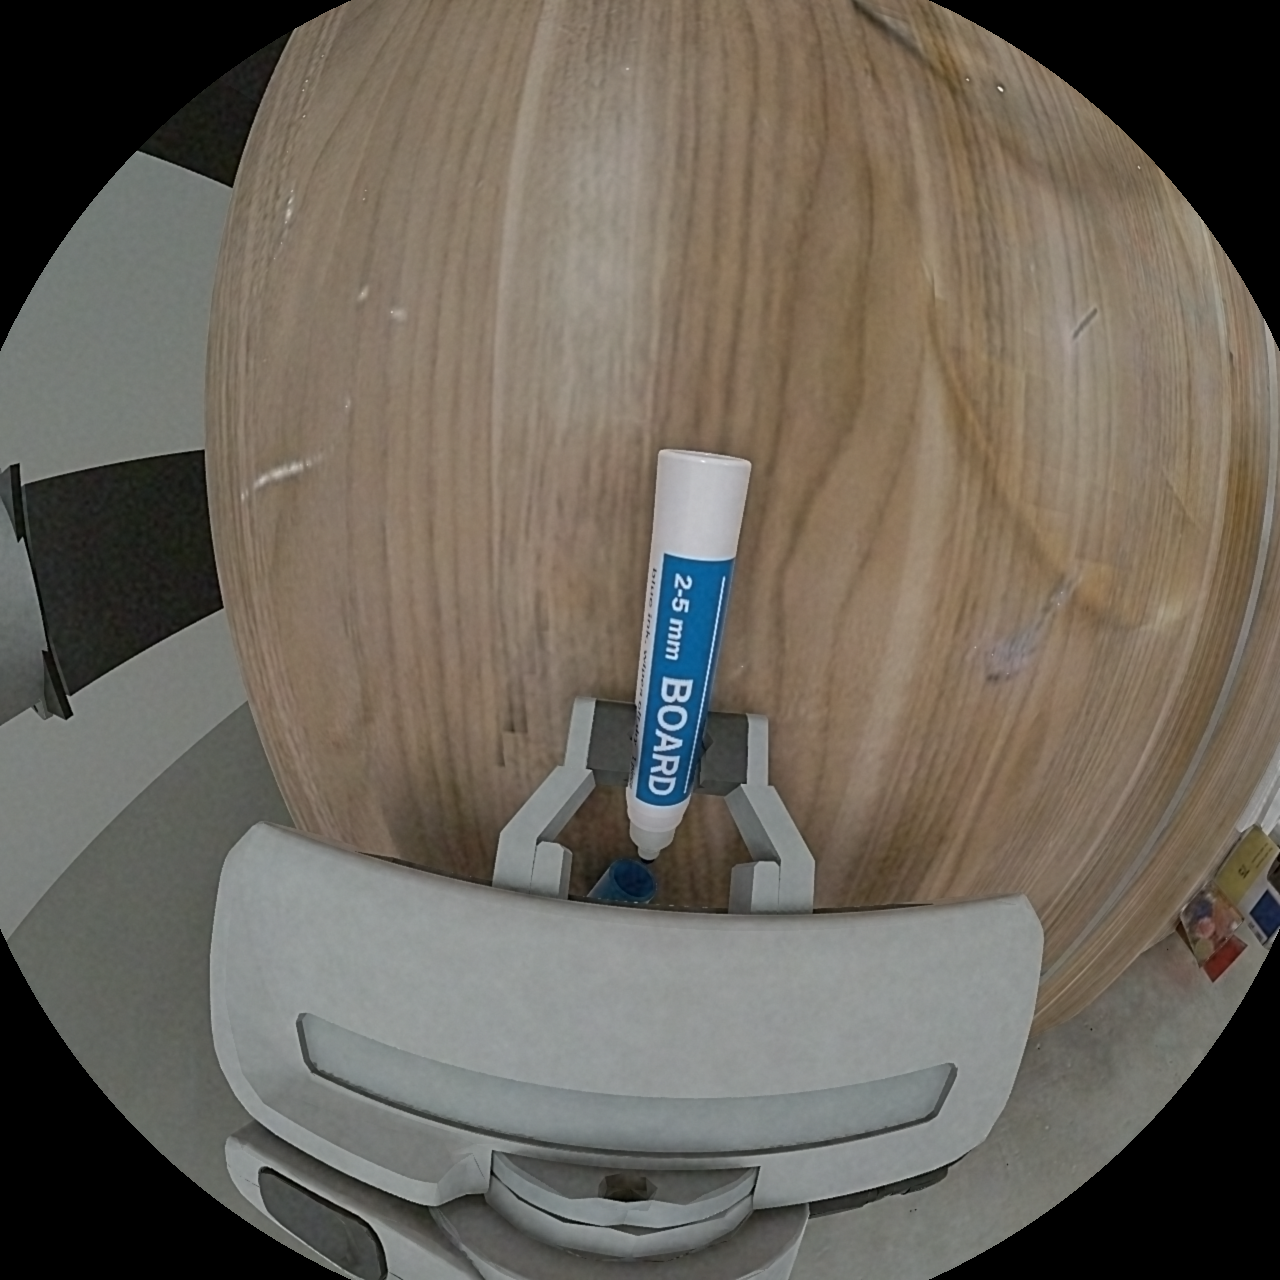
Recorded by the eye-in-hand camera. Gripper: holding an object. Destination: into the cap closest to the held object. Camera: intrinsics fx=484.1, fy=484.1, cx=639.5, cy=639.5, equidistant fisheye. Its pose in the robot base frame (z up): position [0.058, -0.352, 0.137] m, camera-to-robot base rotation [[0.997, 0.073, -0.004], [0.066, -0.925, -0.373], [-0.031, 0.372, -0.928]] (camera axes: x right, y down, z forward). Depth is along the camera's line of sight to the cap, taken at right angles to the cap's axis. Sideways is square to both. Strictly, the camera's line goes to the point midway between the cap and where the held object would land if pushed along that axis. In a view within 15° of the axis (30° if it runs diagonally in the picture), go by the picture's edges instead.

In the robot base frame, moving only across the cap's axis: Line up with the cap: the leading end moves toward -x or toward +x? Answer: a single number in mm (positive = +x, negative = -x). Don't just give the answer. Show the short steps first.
Move to the right ≈ 0.0 mm, along [0.82, -0.36, 0.45]
Move further from the camera ≈ 1.9 mm, along [0.41, -0.18, -0.89]
x: 0.0 × 0.82 + 1.9 × 0.41 = 0.8 mm
Answer: +0.8
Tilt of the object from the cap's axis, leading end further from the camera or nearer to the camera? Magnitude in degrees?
14 degrees further
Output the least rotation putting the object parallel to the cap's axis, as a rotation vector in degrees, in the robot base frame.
[-4, 2, -22]
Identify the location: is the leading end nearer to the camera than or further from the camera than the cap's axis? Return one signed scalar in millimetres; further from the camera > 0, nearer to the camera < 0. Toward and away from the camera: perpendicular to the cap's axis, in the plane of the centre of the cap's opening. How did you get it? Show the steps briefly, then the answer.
Leading end at (646, 864), cap at (633, 879)
Gap along the axis ≈ 10.6 mm
Pushed straight in, it lands at (631, 882)
Its miss has a component of 4.1 px nearer to the camera
Scale that way ≈ 2.1 px/mm
Offset = 4.1 / 2.1 = 2.0 mm
Answer: -2.0
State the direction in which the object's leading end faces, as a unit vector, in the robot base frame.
[-0.03, -1.00, -0.07]
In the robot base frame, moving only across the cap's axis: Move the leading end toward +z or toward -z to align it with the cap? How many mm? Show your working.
Move to the right ≈ 0.0 mm, along [0.82, -0.36, 0.45]
Move further from the camera ≈ 1.9 mm, along [0.41, -0.18, -0.89]
z: 0.0 × 0.45 + 1.9 × -0.89 = -1.7 mm
Answer: 1.7 mm -z
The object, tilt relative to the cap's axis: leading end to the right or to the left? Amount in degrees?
18 degrees right
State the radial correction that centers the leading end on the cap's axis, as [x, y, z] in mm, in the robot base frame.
[0.8, -0.3, -1.7]
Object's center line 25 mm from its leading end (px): (655, 809)
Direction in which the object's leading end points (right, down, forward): [-0.09, 0.90, 0.43]
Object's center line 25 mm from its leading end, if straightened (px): (687, 813)
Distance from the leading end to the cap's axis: 1.9 mm
